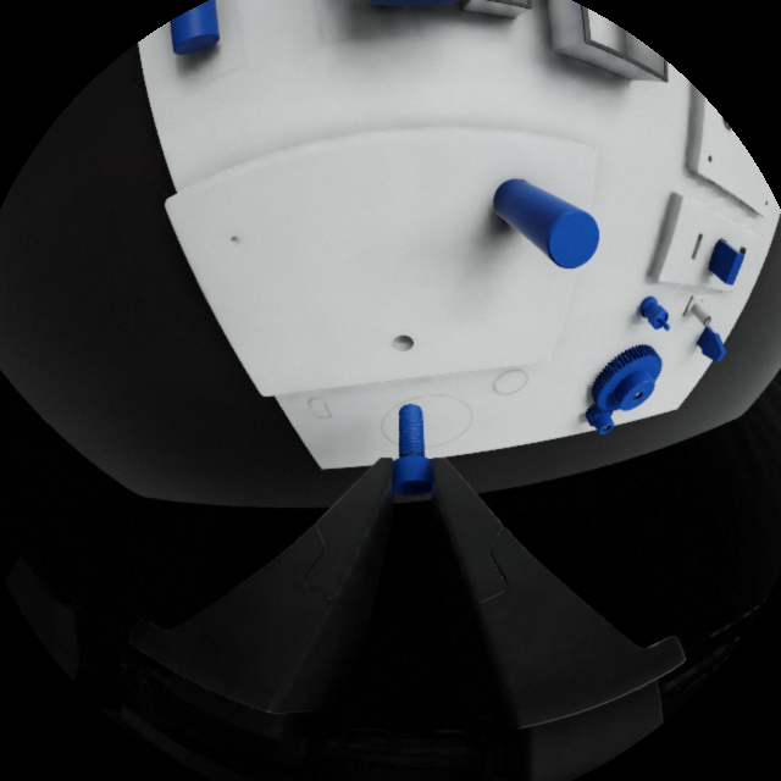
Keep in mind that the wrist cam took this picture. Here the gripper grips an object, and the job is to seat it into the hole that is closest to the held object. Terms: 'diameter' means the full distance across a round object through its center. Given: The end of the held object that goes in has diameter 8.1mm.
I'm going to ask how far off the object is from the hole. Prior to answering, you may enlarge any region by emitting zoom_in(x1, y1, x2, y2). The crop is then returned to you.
zoom_in(320, 320, 560, 560)
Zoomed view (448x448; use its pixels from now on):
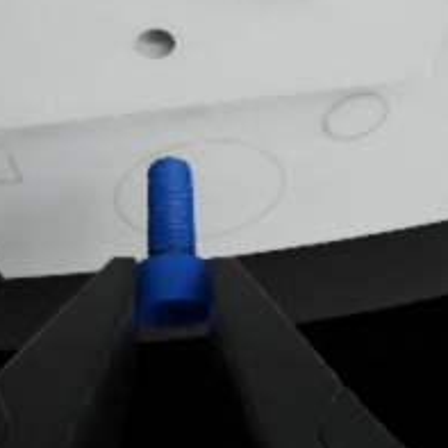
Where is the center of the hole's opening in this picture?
(154, 45)
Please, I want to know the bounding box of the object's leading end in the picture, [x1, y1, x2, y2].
[147, 156, 192, 183]
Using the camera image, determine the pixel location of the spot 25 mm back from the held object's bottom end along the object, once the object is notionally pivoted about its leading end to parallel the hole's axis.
(185, 294)
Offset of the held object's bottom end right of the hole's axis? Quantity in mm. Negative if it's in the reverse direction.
-0.5
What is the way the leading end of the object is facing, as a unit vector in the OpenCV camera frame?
[0.02, -0.76, 0.65]
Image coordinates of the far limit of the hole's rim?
(156, 59)
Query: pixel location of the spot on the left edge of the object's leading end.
(147, 172)
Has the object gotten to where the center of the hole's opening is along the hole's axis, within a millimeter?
no
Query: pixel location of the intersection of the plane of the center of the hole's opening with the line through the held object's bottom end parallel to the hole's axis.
(152, 45)
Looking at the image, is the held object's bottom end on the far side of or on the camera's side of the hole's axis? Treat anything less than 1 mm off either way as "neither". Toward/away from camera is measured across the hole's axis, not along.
neither
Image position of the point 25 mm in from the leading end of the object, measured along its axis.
(172, 295)
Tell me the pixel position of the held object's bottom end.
(169, 170)
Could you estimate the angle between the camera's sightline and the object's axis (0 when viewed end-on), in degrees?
53°
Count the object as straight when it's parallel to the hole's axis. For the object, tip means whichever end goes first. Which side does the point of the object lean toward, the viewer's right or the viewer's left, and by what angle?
The viewer's right, 5°
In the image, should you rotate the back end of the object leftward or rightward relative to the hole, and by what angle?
Rightward, 5°
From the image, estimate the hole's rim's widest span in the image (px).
39 px
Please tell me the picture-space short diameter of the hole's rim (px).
30 px
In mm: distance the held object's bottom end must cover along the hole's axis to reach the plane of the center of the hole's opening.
35.6 mm
